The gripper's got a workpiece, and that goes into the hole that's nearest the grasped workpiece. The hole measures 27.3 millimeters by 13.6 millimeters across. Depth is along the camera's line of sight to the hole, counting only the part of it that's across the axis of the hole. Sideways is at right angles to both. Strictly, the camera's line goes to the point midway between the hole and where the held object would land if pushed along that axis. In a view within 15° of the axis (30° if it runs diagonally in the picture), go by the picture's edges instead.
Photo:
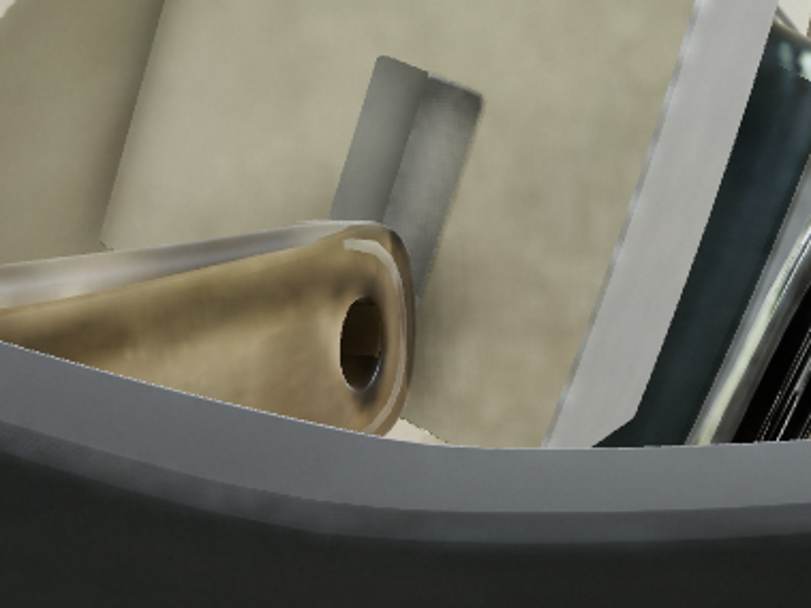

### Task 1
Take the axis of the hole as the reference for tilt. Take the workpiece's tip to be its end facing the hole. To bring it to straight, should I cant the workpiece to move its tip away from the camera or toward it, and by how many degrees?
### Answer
Tip toward the camera, 6°
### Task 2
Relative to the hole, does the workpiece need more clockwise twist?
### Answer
Yes.
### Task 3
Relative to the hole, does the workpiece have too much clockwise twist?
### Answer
No.
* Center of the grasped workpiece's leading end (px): (383, 320)
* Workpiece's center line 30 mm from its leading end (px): (220, 365)
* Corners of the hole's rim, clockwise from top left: (378, 52), (486, 94), (407, 336), (307, 284)
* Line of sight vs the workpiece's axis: 27°
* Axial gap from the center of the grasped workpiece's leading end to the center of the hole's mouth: 5.8 mm
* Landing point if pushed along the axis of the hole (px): (412, 311)
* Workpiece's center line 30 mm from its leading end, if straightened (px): (189, 374)
